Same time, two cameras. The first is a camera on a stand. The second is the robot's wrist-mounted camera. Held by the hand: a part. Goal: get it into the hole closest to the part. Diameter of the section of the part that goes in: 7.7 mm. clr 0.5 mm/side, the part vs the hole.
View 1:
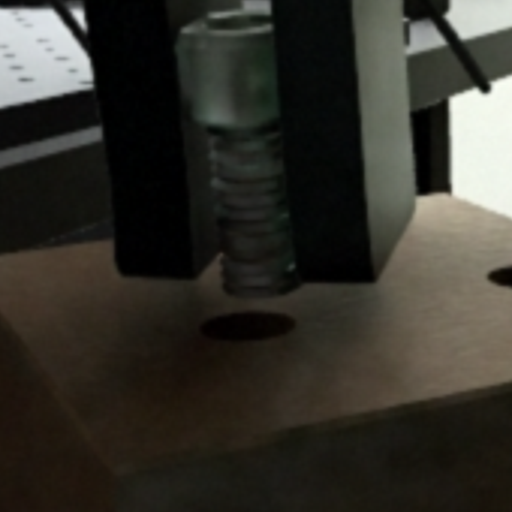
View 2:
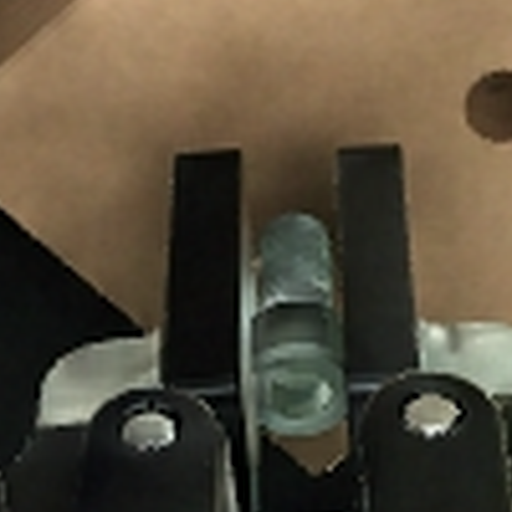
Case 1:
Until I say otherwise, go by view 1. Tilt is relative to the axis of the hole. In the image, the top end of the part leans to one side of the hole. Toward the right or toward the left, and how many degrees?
Toward the left, 2°

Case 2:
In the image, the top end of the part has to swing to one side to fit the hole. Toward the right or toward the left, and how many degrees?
Toward the right, 2°

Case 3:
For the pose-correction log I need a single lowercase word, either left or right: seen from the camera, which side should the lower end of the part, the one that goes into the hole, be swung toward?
left

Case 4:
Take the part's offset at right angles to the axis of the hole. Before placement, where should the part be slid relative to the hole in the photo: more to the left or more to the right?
It should be slid more to the left.

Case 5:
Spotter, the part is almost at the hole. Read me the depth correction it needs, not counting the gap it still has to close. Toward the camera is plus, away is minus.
+4.6 mm

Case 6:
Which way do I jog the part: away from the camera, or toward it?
toward

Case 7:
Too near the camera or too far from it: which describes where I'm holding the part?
Too far from it.

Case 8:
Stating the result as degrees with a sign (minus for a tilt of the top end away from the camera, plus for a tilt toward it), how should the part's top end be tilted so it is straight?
-6°
